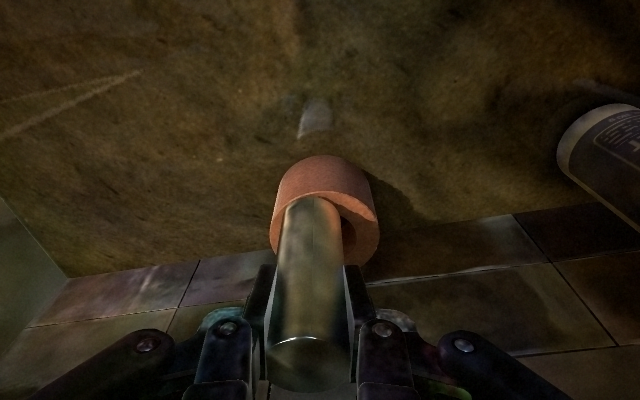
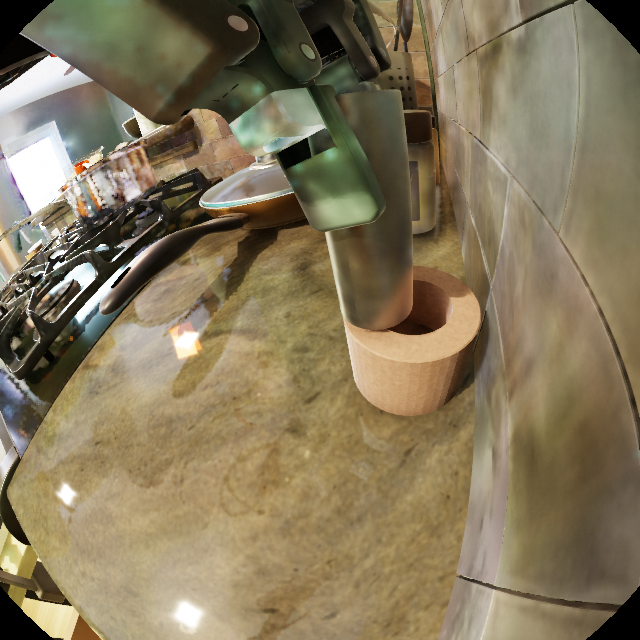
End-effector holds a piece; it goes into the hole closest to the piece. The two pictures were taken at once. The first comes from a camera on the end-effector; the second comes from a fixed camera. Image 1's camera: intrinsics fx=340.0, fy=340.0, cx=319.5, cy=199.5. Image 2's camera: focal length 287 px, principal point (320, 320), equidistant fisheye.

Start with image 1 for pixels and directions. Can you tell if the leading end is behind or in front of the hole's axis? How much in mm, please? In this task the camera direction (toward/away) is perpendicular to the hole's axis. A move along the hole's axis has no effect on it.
in front, 13.1 mm

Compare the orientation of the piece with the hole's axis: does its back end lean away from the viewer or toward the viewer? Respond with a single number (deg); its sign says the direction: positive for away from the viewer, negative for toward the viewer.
-1

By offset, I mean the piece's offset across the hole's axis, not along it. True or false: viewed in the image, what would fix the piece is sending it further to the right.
True

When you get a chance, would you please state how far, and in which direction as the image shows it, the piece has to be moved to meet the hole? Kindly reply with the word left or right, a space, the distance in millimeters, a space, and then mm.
right 6.9 mm
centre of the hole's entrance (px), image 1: (324, 238)
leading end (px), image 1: (311, 220)
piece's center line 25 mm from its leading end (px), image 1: (310, 253)
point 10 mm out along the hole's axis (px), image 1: (324, 251)
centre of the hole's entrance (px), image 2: (412, 304)
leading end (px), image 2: (376, 305)
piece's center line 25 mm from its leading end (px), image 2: (371, 251)
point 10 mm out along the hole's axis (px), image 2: (412, 285)
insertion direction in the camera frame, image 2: [0.19, 0.71, 0.68]
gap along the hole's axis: 2.0 mm
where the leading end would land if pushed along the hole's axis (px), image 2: (376, 308)
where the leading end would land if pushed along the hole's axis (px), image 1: (311, 218)
